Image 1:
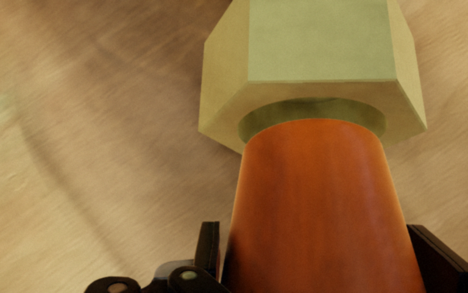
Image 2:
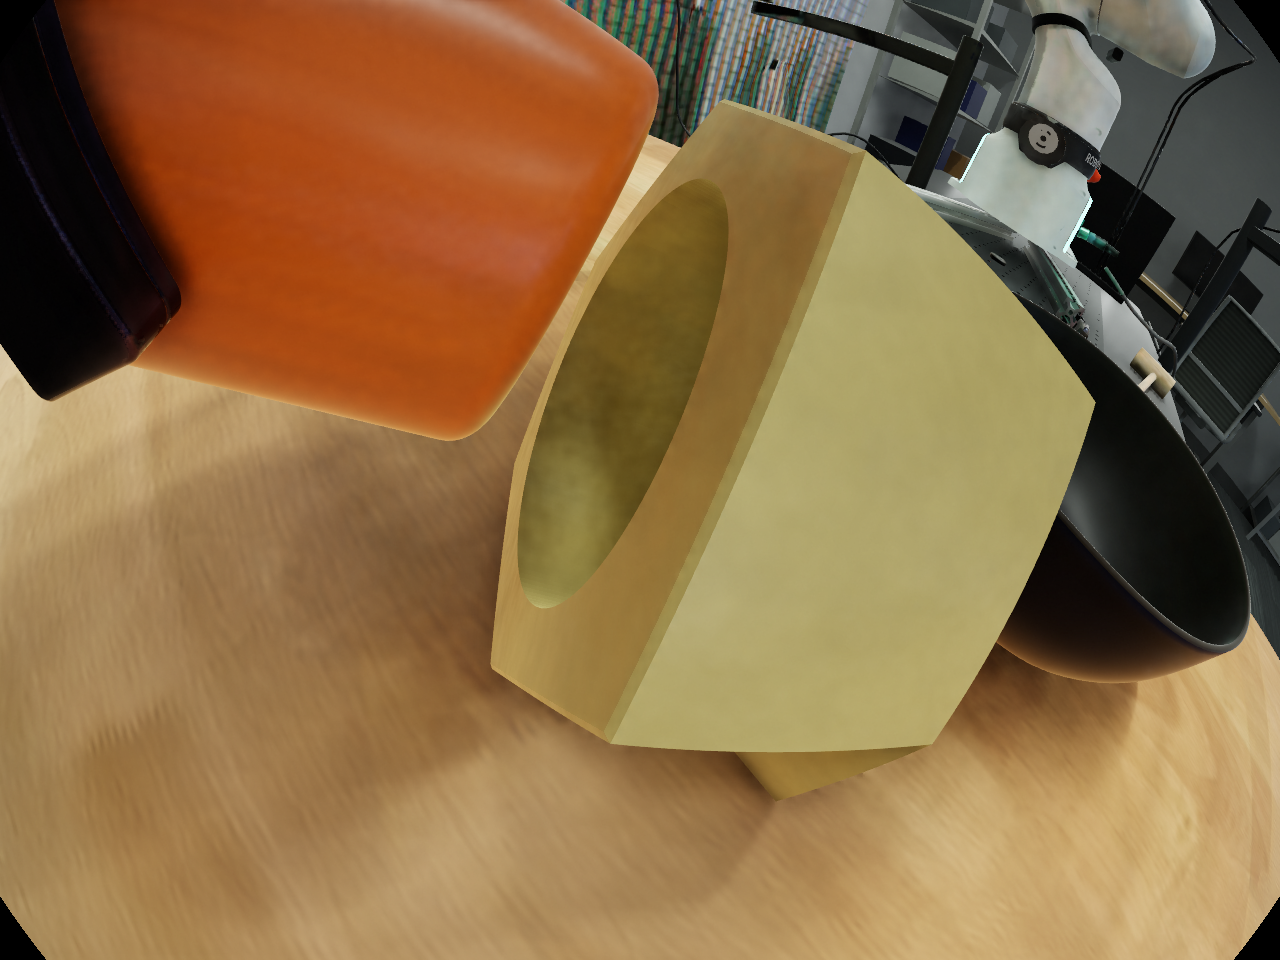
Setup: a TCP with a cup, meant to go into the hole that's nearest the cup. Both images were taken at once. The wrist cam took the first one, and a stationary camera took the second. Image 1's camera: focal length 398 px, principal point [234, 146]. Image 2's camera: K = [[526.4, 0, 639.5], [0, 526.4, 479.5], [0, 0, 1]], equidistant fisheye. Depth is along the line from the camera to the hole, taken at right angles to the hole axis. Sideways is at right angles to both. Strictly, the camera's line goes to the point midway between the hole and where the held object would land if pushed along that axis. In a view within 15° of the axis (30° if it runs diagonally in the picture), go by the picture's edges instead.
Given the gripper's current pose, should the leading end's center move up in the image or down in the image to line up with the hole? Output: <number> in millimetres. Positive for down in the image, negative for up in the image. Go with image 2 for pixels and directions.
14.8

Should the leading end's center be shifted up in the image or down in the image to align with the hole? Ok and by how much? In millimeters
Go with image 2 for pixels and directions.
down, 14.8 mm

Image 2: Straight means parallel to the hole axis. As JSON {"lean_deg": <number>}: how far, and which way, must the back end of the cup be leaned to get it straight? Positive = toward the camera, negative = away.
{"lean_deg": -2}

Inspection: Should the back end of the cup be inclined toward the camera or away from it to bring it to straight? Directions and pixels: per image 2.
The back end should be inclined 2° away from the camera.

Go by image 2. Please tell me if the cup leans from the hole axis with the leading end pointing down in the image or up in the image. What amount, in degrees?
down, 3 degrees

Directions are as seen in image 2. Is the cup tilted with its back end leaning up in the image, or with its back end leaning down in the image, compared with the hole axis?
up

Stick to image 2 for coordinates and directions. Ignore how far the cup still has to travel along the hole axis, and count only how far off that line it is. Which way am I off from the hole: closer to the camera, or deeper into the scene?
Closer to the camera.
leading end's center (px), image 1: [310, 147]
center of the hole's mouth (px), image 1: [309, 131]
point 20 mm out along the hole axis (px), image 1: [311, 172]
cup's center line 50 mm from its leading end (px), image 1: [316, 269]
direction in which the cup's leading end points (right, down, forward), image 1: [0.03, -0.90, 0.43]
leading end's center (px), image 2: [555, 255]
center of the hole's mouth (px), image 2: [595, 382]
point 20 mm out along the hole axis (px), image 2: [472, 335]
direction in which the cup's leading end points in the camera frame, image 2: [0.84, 0.34, 0.43]
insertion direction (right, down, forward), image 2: [0.87, 0.30, 0.38]
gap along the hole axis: 13.7 mm
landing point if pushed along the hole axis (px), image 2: [643, 294]
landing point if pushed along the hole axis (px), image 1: [309, 117]
